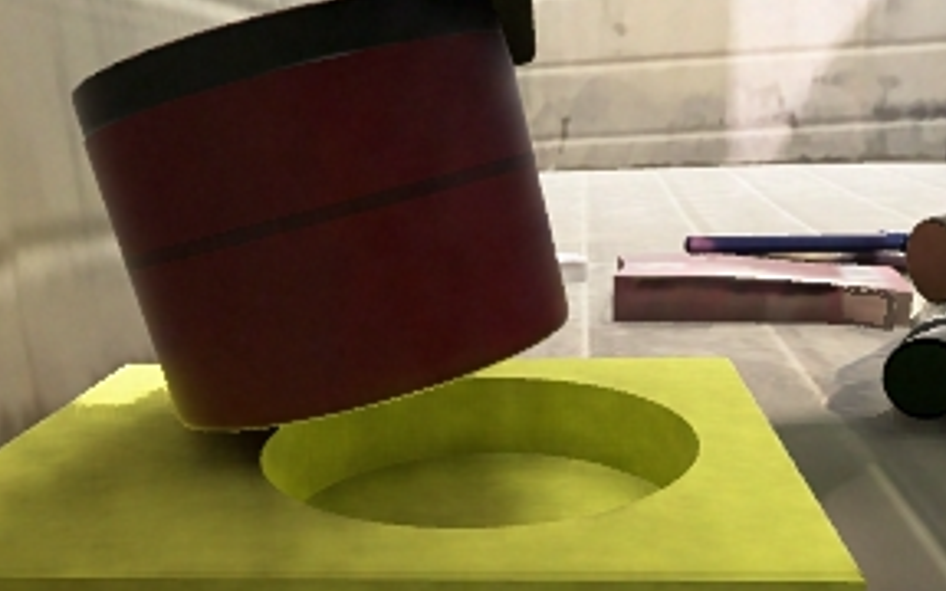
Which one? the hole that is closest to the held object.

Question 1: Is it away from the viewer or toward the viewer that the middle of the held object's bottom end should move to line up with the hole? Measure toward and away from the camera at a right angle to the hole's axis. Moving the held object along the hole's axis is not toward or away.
toward
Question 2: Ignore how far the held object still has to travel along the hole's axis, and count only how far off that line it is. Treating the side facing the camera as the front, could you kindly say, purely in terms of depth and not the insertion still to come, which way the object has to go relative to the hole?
Toward the front
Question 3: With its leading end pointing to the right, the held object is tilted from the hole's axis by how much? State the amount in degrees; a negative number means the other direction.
12
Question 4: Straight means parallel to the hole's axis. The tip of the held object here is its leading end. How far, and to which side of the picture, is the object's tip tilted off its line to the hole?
12° to the right
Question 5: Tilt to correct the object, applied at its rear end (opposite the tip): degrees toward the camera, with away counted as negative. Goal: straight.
5°
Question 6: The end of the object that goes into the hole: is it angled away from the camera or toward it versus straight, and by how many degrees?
Toward the camera, 5°
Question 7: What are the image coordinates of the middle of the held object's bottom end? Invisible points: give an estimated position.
(377, 364)
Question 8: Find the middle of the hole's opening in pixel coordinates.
(479, 437)
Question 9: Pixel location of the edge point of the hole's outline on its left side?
(262, 449)
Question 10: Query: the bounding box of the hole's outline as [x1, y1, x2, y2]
[260, 377, 698, 528]
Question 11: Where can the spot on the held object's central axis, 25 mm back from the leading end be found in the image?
(334, 215)
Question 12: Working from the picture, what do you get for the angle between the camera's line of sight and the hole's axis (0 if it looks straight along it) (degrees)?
70
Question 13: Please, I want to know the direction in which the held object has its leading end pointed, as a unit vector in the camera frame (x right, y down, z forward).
[0.24, 0.94, 0.26]
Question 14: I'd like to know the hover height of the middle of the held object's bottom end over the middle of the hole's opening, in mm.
9.4
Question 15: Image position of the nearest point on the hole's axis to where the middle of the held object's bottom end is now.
(477, 380)
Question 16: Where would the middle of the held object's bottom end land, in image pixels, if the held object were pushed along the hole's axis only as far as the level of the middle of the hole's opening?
(381, 418)
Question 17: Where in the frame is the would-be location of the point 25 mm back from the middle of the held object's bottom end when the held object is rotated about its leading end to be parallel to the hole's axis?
(366, 211)
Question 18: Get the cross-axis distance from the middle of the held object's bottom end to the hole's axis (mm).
20.3
